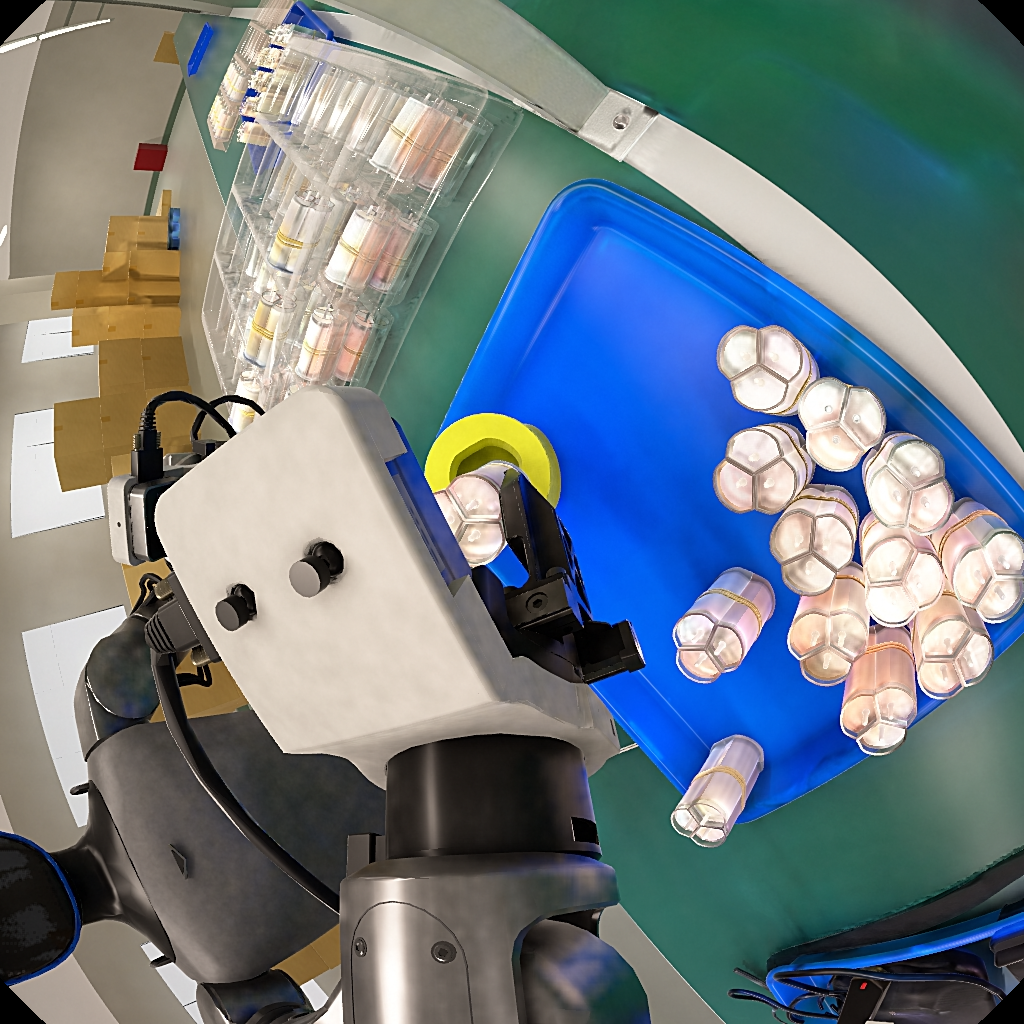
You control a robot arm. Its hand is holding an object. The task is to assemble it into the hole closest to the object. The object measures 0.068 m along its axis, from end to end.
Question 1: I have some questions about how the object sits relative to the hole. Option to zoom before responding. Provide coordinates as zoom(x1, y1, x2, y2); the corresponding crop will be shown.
zoom(360, 400, 570, 610)
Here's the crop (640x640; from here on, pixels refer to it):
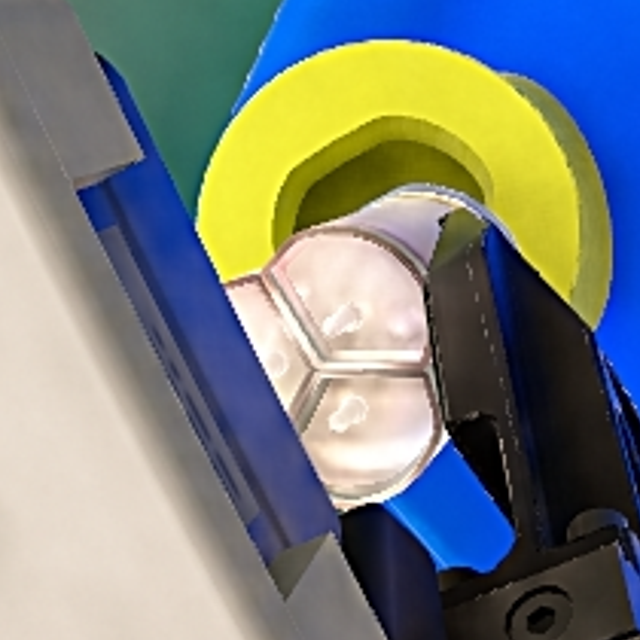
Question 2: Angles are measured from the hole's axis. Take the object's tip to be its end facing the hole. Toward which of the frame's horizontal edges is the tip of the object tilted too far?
Toward the top edge
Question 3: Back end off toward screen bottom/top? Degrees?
Toward screen bottom, 7°
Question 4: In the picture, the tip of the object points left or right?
right
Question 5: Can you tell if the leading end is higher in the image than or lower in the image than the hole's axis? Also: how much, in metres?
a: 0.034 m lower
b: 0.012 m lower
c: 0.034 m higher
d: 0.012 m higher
b
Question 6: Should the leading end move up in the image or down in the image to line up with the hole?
up
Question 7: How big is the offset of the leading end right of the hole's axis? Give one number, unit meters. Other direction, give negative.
0.005
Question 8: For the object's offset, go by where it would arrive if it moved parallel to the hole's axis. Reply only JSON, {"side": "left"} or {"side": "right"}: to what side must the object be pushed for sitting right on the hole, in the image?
{"side": "left"}
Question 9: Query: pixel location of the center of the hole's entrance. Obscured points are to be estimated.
(388, 231)
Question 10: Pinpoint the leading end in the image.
(416, 302)
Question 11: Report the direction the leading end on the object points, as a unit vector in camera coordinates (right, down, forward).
[0.16, -0.15, 0.98]
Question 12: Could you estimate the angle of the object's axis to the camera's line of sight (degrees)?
13
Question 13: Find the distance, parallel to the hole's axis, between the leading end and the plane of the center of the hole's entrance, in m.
Can't tell exactly when looking along the axis: about 0.000 to 0.019 m. A side view would settle it.
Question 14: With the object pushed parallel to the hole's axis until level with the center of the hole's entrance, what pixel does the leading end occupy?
(416, 302)
